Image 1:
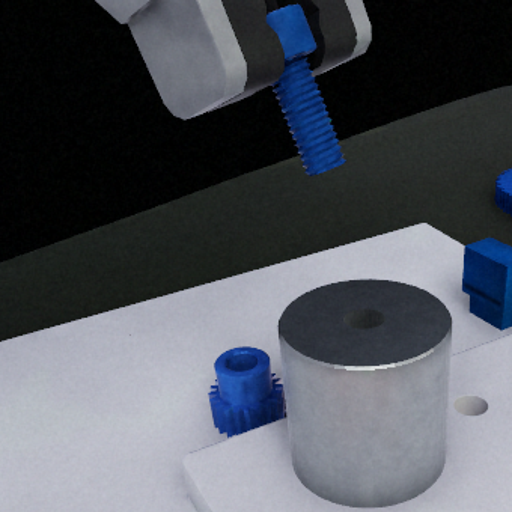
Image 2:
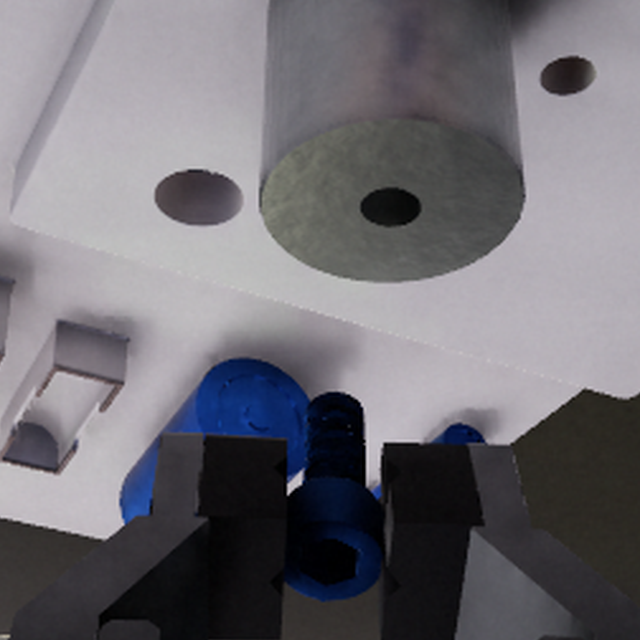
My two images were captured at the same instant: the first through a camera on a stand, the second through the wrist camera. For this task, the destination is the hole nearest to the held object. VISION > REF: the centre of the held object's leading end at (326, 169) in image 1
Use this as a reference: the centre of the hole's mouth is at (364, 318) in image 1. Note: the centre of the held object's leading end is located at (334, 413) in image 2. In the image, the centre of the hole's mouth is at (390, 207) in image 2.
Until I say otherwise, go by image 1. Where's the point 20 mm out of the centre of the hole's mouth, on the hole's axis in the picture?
(362, 235)
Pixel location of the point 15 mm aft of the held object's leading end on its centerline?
(295, 91)
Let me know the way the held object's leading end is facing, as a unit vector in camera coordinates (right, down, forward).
[0.38, 0.87, 0.33]
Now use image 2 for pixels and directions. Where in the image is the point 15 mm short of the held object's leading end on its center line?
(332, 487)
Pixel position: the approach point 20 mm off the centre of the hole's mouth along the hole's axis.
(393, 321)
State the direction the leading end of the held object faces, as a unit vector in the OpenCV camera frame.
[0.07, -0.57, 0.82]
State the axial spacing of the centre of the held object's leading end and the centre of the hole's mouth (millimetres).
36
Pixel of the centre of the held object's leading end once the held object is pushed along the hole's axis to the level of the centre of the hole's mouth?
(335, 197)
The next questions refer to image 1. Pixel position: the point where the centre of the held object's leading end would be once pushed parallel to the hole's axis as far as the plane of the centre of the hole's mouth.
(335, 332)
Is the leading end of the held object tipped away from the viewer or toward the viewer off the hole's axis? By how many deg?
12.9 deg toward
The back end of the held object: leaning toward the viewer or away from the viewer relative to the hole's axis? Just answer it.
away
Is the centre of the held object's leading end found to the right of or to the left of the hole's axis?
left
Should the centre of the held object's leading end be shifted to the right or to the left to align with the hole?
right
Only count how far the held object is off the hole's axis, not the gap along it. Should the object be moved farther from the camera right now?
Yes
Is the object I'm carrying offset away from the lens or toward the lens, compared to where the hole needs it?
It's offset toward the lens.
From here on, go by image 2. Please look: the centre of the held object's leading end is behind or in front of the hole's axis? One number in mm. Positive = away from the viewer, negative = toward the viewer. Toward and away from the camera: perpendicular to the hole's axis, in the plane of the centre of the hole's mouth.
-3
